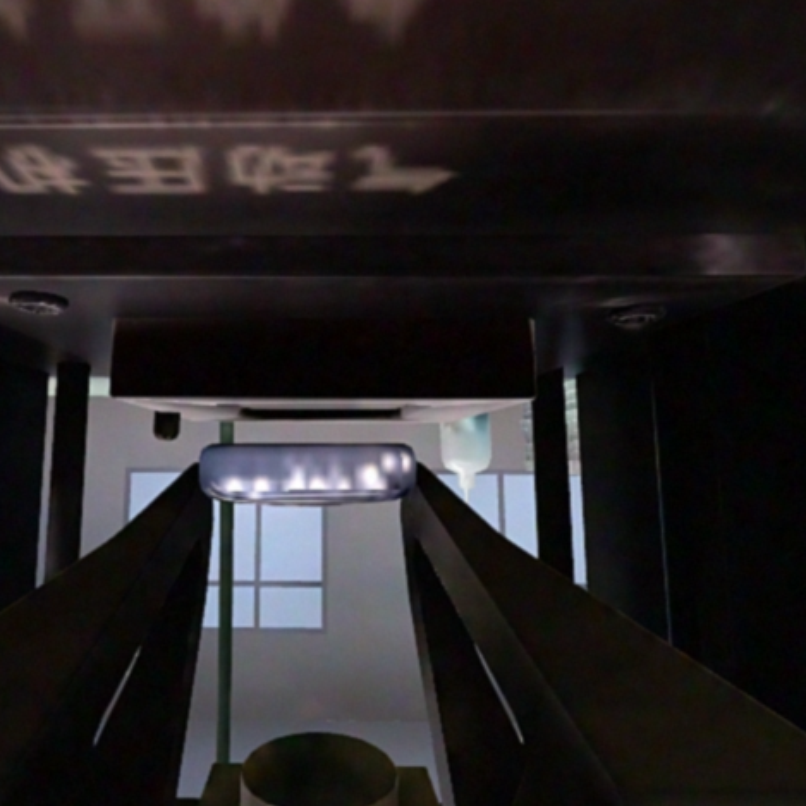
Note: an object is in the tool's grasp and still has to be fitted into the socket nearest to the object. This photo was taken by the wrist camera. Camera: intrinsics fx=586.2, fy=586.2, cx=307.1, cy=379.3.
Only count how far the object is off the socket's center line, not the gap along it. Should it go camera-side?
No.
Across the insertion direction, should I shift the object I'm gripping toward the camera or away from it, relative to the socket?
I should shift it away from the camera.
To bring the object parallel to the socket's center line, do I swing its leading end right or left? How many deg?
1° right
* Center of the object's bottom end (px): [305, 445]
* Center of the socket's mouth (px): [321, 413]
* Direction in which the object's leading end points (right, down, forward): [0.00, -0.99, 0.13]
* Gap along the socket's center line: 8.4 mm
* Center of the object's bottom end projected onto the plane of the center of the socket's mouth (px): [305, 404]
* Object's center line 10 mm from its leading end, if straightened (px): [305, 495]
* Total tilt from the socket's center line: 1°
